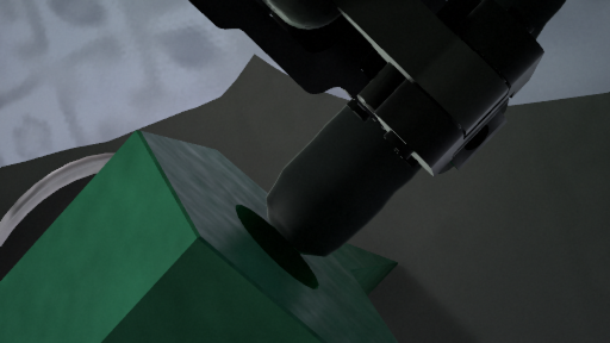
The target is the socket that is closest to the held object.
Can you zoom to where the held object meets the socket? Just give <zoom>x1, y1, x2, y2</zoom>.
<zoom>120, 73, 390, 343</zoom>
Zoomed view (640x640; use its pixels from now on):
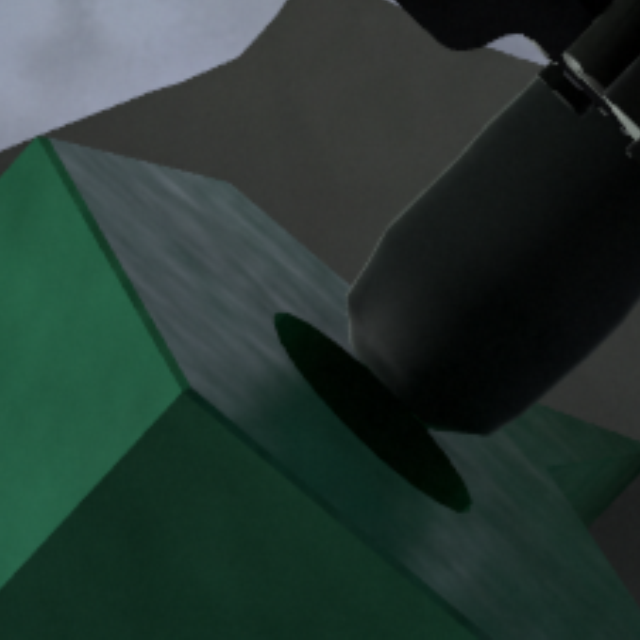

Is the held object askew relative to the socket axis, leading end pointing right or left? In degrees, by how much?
Left, 2°

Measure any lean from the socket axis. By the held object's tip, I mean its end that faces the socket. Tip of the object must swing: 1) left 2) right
2

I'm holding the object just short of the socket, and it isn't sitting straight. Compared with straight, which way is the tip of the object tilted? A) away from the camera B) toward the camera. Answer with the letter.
B

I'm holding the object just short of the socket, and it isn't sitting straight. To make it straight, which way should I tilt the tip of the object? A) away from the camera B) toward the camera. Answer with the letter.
A
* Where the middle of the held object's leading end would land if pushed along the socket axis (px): [381, 397]

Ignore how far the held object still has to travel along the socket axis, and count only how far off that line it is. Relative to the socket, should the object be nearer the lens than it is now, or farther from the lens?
Nearer

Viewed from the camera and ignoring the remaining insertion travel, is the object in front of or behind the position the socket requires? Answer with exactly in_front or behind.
behind
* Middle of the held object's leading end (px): [390, 387]
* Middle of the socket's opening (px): [372, 410]
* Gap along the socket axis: 1.3 mm
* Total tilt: 7°
